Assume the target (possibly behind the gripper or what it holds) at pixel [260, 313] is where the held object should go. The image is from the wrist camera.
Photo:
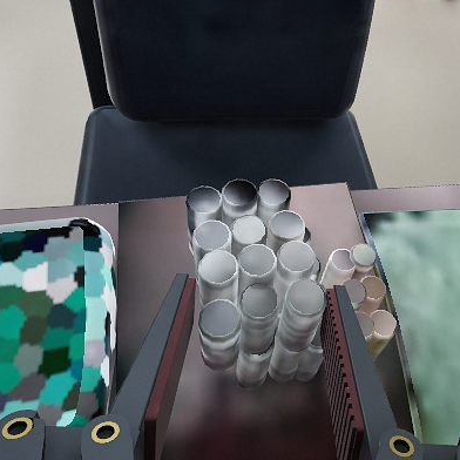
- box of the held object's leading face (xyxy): [188, 221, 318, 374]
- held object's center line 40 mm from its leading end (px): (253, 246)
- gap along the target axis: 48.2 mm
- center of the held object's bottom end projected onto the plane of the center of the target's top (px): (243, 329)
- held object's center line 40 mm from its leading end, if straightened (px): (255, 245)
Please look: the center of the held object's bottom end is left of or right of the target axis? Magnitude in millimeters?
left, 7.7 mm
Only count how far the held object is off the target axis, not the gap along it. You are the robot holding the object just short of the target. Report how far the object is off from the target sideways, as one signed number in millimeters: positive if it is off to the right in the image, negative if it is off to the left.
-7.7 mm
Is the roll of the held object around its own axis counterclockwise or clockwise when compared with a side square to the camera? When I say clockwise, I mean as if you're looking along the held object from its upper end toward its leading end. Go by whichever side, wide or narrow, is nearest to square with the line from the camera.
counterclockwise
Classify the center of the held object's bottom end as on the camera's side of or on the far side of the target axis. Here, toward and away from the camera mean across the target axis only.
camera's side
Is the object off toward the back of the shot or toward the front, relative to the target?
Toward the front
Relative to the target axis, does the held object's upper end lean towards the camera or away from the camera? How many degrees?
towards, 1°
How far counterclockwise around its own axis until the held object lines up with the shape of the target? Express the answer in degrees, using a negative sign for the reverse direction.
-1
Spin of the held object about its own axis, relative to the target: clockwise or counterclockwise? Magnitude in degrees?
counterclockwise, 1°
